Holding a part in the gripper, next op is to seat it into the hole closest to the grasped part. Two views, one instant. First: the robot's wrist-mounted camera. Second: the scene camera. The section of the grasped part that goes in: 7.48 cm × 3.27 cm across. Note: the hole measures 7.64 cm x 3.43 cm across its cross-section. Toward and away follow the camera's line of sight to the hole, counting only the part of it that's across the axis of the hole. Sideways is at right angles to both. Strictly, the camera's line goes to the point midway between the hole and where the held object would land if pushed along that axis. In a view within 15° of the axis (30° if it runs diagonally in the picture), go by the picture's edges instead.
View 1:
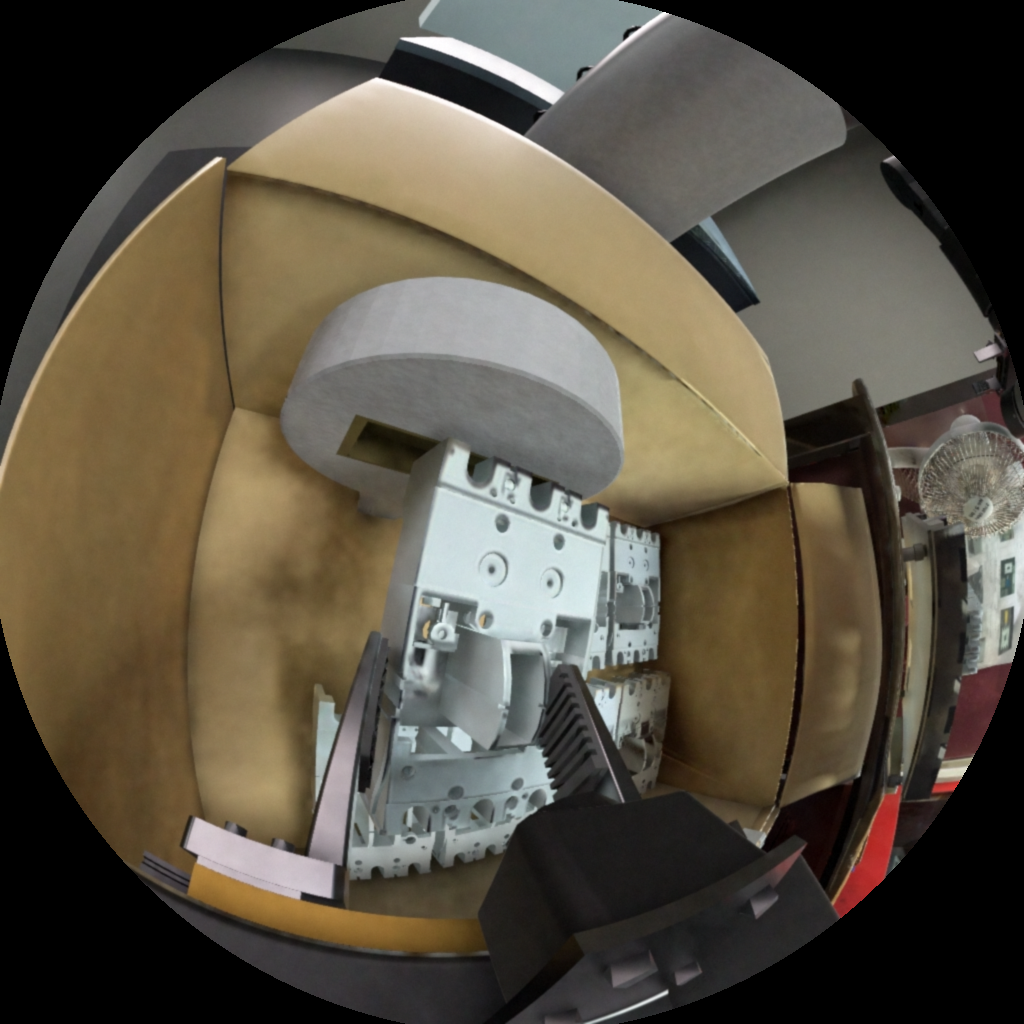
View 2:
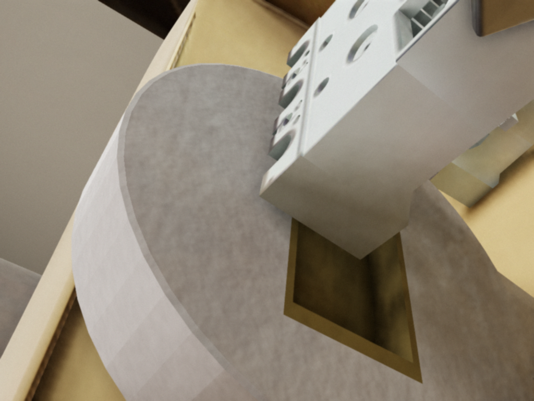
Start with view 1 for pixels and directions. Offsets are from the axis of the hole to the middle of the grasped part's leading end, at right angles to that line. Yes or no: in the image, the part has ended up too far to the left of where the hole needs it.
No

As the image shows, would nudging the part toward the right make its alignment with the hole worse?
Yes
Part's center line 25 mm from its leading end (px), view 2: (377, 86)
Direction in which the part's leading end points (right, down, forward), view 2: [-0.58, 0.55, 0.59]
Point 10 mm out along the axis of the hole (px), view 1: (444, 491)
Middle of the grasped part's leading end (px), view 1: (515, 485)
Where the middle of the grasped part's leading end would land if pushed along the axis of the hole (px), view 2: (309, 154)
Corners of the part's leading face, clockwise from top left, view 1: (413, 462), (449, 436), (609, 507), (557, 516)
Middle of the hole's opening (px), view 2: (350, 225)
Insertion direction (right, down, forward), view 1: [0.07, -0.96, 0.28]
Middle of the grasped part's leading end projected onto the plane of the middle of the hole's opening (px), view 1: (516, 472)

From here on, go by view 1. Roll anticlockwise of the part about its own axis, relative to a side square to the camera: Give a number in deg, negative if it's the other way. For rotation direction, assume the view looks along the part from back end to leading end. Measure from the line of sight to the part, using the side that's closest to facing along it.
-33
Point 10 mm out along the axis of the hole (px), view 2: (373, 202)
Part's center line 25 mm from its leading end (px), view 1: (504, 547)

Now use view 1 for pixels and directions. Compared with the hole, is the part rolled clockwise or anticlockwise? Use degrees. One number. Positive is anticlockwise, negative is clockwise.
1
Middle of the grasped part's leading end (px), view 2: (319, 142)
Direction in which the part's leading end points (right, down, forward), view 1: [0.17, -0.95, 0.26]
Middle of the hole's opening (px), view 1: (447, 467)

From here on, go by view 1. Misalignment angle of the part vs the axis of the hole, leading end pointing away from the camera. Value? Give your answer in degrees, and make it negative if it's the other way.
-1
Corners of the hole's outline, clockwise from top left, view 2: (305, 125), (387, 176), (413, 363), (292, 301)

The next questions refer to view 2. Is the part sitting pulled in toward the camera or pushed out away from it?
Pushed out away from the camera, 15.1 mm.

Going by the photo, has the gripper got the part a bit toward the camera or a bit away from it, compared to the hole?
A bit away from the camera, 15.1 mm.
